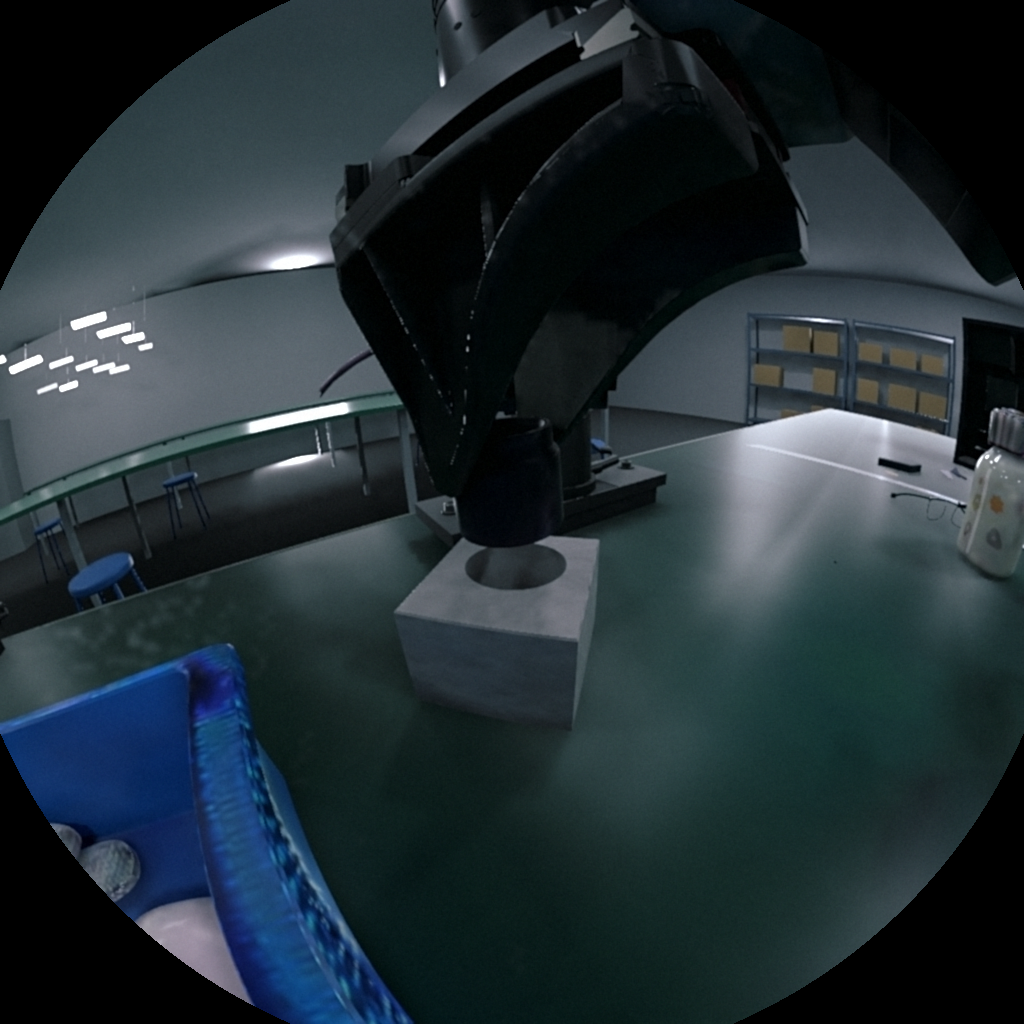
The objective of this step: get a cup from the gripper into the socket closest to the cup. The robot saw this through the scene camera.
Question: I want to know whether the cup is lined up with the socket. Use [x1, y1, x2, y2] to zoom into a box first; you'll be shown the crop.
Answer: [410, 350, 700, 640]
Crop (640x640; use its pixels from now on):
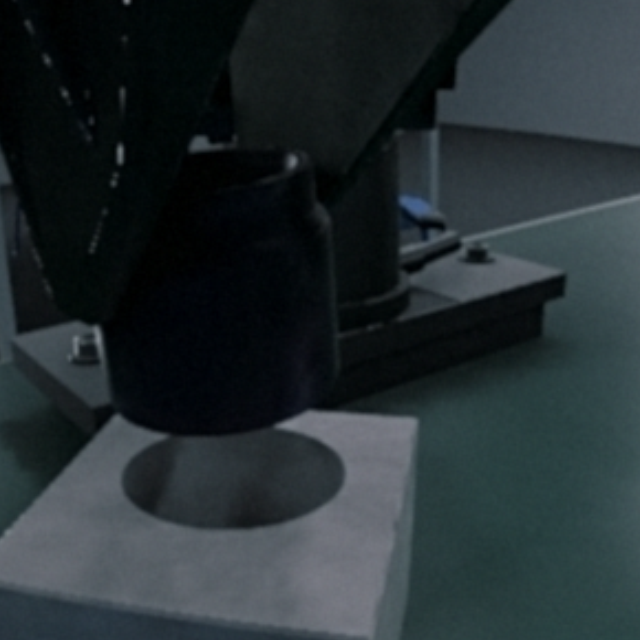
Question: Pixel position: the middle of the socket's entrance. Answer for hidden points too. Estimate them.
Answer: [233, 471]
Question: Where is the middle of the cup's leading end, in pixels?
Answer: [223, 383]
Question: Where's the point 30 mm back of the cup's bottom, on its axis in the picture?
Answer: [199, 208]
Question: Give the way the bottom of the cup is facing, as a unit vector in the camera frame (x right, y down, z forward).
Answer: [0.12, 0.90, 0.42]
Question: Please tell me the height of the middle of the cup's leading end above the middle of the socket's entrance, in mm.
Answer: 20 mm
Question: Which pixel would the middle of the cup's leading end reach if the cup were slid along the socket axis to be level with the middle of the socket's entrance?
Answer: [229, 486]
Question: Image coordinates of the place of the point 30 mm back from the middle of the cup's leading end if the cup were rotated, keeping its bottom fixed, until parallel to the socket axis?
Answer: [213, 204]
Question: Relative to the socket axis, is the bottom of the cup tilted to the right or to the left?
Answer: right
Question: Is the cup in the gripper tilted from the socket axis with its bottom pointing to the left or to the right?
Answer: right
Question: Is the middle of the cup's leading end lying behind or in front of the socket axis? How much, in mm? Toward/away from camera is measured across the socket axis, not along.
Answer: in front, 5 mm
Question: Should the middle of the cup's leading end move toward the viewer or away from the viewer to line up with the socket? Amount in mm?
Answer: away, 5 mm
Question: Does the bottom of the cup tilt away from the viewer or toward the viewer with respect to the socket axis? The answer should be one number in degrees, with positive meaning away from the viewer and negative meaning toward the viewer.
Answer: 3.8
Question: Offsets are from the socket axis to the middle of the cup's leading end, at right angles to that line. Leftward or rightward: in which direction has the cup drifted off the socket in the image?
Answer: Leftward
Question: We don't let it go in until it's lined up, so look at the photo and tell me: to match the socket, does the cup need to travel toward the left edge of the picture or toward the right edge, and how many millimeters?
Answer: Toward the right edge, 1 mm
